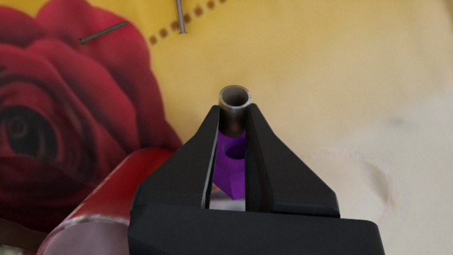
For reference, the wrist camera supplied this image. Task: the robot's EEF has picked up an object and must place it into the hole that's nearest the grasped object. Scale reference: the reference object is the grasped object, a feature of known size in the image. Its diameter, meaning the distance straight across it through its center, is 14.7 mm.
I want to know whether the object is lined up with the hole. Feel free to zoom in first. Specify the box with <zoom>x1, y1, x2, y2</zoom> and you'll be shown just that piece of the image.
<zoom>180, 70, 280, 170</zoom>
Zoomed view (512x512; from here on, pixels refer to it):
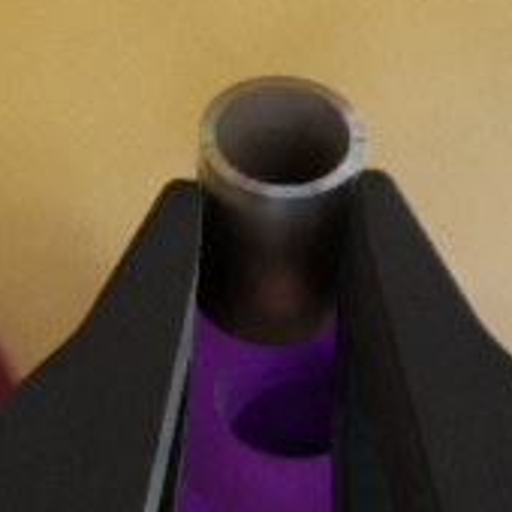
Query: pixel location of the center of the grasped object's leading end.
(269, 284)
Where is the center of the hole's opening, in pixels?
(301, 385)
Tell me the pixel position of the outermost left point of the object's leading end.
(190, 287)
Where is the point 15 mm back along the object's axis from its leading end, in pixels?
(279, 174)
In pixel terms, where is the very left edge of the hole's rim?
(214, 397)
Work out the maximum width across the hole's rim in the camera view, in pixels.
176 px
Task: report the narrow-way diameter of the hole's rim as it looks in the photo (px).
142 px
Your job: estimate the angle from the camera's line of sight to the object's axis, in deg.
40°
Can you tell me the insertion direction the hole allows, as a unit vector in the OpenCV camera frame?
[0.10, 0.62, 0.78]
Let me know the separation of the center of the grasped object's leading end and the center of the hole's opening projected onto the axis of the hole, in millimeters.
16.5 mm
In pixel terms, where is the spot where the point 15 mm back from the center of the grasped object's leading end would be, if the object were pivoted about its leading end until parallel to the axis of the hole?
(253, 177)
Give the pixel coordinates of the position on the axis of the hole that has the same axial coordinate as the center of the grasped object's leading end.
(288, 281)
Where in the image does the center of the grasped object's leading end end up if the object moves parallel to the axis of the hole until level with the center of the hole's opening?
(283, 387)
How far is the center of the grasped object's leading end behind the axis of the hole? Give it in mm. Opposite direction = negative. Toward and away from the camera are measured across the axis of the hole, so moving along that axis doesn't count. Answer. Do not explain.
0.0
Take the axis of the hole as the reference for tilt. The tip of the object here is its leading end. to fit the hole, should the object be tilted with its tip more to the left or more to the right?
right
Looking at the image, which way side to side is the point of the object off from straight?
Left
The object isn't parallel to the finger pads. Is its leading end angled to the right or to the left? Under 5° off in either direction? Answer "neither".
neither
